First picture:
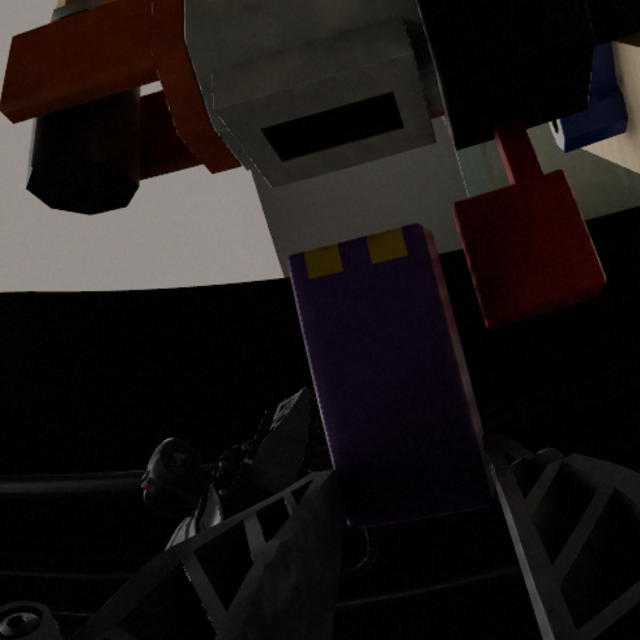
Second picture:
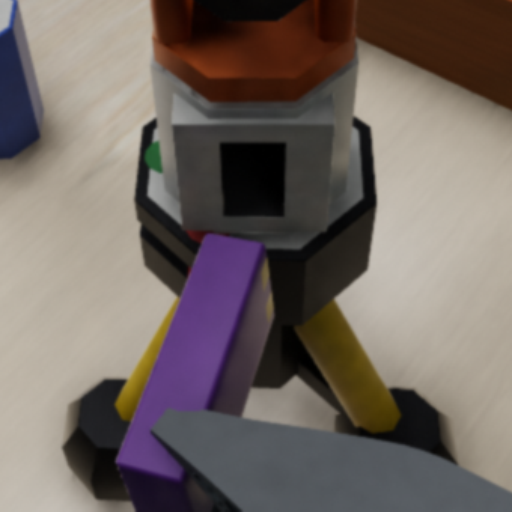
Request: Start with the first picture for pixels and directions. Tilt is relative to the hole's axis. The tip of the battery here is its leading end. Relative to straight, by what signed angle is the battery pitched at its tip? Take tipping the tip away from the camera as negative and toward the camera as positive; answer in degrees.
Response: +15°
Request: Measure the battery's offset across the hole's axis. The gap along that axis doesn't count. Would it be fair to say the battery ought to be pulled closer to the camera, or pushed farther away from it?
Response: pulled
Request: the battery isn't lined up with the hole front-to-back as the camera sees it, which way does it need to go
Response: forward, toward the camera
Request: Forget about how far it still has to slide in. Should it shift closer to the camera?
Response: Yes
